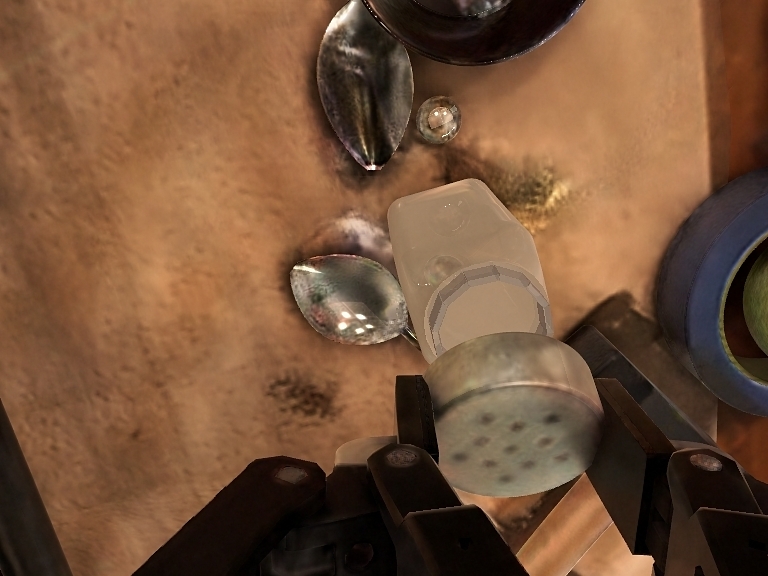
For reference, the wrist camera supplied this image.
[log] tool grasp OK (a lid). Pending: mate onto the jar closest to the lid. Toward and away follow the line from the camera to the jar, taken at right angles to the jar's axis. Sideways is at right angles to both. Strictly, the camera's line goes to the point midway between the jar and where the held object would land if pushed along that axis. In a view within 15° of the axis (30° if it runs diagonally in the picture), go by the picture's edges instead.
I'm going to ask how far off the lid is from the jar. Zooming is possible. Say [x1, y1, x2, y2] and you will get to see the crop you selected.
[290, 110, 640, 460]
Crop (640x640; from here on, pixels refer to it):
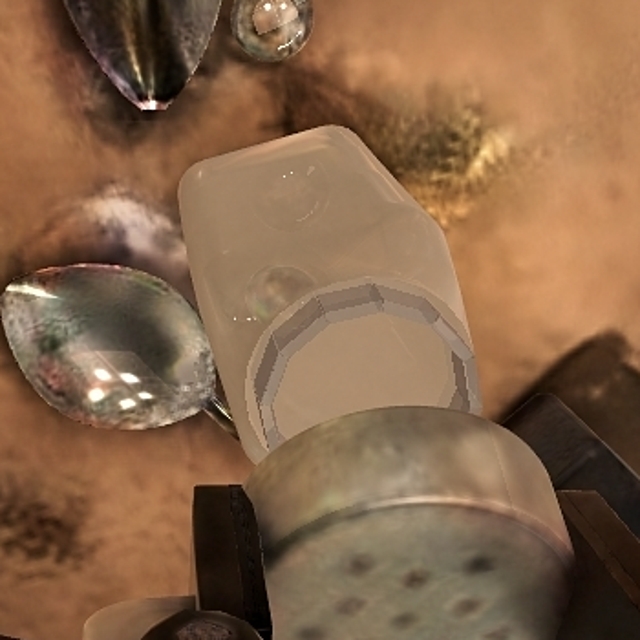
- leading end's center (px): (388, 516)
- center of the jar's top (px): (371, 406)
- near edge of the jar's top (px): (327, 311)
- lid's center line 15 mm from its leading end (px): (406, 609)
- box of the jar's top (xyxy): [260, 300, 481, 506]
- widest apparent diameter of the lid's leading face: 325 px
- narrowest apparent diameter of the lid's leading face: 213 px
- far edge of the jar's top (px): (413, 496)
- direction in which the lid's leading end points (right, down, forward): [-0.01, -0.63, 0.78]
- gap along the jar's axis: 40.4 mm
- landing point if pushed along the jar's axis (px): (333, 391)
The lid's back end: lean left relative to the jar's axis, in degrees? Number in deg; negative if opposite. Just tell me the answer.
10
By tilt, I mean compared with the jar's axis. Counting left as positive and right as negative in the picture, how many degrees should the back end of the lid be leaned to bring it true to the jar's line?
-10°
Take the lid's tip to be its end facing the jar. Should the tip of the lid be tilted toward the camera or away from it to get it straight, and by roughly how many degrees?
Away from the camera, 16°
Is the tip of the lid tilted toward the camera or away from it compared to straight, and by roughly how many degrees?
Toward the camera, 16°
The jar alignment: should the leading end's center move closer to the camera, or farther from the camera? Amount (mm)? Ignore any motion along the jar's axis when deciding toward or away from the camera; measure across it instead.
farther, 5.1 mm
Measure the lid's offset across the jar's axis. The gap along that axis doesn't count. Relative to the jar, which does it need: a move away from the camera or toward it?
away
